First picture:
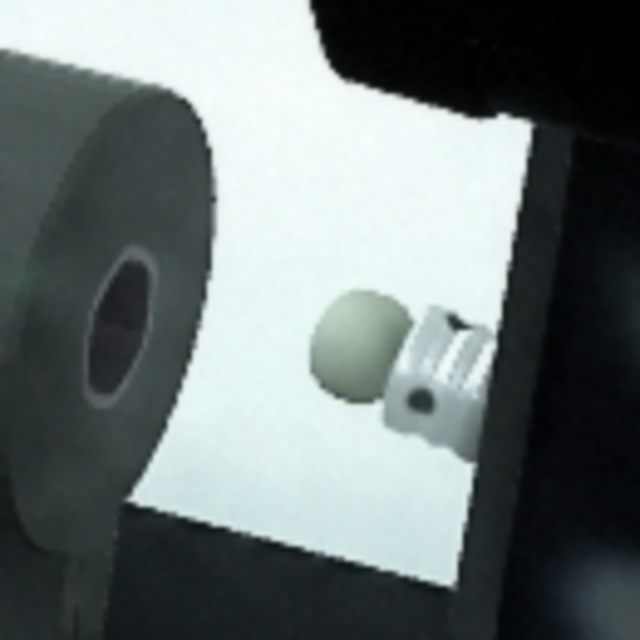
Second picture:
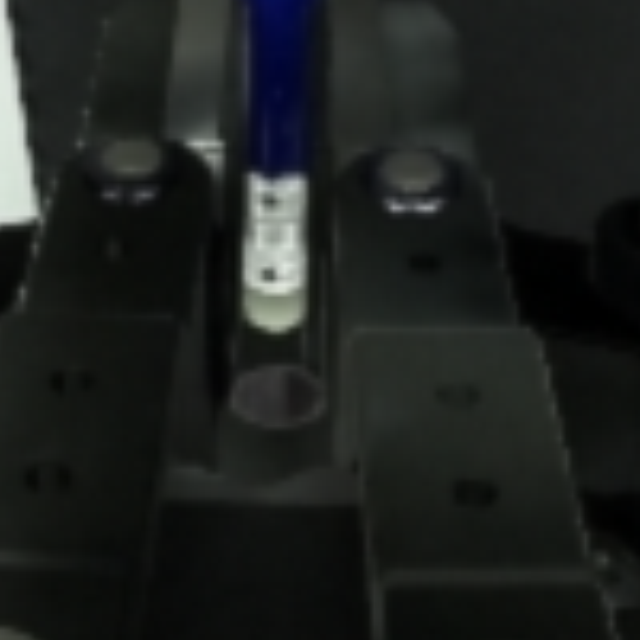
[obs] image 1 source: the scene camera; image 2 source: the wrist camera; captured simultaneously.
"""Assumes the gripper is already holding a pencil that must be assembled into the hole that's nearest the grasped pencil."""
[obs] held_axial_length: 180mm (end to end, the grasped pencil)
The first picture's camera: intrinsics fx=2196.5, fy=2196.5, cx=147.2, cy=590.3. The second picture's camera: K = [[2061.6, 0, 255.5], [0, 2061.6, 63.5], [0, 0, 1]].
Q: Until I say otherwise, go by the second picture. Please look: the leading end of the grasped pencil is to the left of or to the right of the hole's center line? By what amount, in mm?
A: left, 0.3 mm

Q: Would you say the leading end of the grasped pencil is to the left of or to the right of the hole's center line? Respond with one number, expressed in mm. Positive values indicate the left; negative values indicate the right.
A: 0.3
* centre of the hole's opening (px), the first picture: (119, 328)
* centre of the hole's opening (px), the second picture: (278, 396)
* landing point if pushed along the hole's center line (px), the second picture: (276, 417)
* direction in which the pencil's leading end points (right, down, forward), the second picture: [-0.01, 0.91, 0.41]

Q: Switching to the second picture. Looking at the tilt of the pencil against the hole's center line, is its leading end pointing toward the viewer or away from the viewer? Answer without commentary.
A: toward

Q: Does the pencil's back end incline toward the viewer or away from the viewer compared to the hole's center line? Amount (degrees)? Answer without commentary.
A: away, 7°
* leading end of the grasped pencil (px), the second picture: (275, 324)
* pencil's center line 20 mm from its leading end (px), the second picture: (278, 136)
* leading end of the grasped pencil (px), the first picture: (314, 328)
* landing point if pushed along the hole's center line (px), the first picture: (122, 276)
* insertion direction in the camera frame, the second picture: [0.01, 0.86, 0.51]
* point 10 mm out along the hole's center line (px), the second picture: (277, 316)

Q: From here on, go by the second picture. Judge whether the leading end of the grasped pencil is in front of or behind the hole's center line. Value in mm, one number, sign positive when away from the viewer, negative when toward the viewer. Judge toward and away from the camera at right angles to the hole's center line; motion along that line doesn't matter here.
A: -3.3

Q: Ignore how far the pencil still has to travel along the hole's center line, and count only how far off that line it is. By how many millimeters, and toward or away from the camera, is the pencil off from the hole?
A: 3.3 mm toward the camera.

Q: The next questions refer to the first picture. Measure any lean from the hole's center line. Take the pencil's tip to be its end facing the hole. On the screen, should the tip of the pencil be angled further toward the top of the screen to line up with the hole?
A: No

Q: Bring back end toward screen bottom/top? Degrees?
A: Toward screen top, 6°
